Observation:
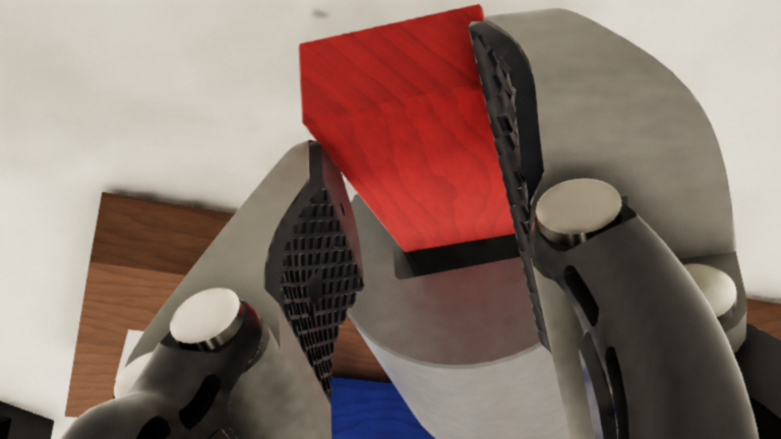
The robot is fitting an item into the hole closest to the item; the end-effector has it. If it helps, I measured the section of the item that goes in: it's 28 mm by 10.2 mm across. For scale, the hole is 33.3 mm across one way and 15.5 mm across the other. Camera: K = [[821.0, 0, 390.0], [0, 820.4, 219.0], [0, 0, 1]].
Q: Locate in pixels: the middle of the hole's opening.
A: (465, 236)

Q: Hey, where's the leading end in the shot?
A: (464, 232)

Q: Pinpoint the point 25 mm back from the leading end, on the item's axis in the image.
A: (444, 185)

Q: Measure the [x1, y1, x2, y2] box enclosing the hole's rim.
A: [390, 193, 547, 280]

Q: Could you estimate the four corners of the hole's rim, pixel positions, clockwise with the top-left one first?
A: (390, 222), (535, 193), (547, 251), (395, 280)

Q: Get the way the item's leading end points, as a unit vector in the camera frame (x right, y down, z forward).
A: [0.24, 0.37, 0.90]

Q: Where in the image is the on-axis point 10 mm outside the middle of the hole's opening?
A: (457, 211)

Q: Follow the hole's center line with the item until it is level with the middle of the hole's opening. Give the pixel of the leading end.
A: (466, 238)

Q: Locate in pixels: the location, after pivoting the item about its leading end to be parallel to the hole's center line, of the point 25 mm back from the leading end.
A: (440, 163)

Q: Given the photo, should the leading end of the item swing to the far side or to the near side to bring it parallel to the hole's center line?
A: Near side

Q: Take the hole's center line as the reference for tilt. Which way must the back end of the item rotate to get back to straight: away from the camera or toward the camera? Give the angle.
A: Away from the camera, 12°

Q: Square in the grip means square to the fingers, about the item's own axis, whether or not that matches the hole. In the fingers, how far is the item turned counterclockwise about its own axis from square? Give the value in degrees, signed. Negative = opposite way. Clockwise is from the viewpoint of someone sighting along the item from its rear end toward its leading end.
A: -1
